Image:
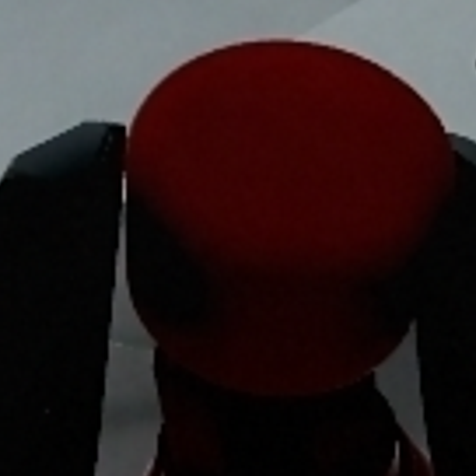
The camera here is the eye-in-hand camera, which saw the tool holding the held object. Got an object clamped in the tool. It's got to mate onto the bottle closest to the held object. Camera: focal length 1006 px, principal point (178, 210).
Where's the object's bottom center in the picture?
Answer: (271, 271)
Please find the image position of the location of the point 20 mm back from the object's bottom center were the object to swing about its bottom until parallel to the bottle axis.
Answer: (249, 100)
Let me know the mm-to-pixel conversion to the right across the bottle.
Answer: 9.2
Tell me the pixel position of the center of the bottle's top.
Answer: (262, 330)
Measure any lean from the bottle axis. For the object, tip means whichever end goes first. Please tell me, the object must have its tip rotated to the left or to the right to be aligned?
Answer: To the right.
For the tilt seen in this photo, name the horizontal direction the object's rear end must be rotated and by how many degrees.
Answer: Left, 10°
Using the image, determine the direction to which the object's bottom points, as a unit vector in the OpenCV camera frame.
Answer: [-0.03, 0.65, 0.76]
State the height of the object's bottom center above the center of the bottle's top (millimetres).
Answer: 7.7 mm
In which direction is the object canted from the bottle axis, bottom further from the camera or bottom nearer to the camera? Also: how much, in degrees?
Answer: Further, 19 degrees
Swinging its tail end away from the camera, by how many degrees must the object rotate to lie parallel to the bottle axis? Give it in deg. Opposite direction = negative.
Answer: 19
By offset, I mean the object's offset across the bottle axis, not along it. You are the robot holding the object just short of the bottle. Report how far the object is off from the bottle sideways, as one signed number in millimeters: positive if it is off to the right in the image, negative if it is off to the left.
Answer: +1.8 mm
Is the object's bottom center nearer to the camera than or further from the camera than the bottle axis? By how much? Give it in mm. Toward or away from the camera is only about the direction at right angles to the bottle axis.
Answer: Nearer, 0.2 mm
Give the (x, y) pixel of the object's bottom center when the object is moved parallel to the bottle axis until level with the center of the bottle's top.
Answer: (278, 329)
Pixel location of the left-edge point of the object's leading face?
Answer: (126, 275)
